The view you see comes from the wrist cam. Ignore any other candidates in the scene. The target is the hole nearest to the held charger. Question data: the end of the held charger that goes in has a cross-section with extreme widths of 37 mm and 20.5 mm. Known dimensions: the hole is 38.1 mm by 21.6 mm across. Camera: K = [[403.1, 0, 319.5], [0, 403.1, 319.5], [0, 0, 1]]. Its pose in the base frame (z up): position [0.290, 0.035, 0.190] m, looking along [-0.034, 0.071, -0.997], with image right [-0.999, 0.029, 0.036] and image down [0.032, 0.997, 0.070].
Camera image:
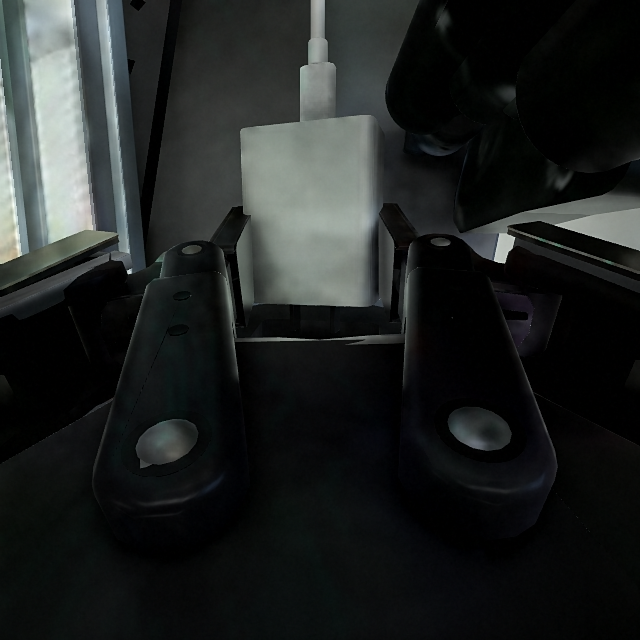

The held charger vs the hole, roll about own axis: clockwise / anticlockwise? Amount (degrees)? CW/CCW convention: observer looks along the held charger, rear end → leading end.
Clockwise, 10 degrees
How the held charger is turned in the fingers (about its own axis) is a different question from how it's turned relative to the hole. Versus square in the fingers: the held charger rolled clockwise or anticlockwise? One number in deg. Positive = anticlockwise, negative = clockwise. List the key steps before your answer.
Across its leading end, its midline runs from [293, 329] to [337, 332]
Square in the fingers, that would run from [291, 331] to [338, 330]
So it's rolled about 18° clockwise
=> -18
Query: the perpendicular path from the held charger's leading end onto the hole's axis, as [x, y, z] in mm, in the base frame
[-0.3, 0.0, -0.2]
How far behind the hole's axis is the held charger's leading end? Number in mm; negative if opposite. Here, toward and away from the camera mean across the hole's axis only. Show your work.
Leading end at [315, 330], hole at [316, 333]
Gap along the axis ≈ 1.0 mm
Pushed straight in, it lands at [315, 333]
Its miss has a component of 0.2 px toward the viewer
Scale that way ≈ 1.31 px/mm
Offset = 0.2 / 1.31 = 0.2 mm
=> -0.2
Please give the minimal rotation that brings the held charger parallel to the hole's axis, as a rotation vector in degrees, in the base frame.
[-12, 0, 0]
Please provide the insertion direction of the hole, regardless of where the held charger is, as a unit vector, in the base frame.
[0.01, 0.95, -0.30]
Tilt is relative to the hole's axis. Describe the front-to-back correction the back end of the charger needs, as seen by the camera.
Leaning toward the camera
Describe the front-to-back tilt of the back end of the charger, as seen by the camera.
Leaning away from the camera
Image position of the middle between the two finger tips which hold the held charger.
[314, 234]
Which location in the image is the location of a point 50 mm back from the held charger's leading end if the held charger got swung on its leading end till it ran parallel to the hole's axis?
[312, 150]
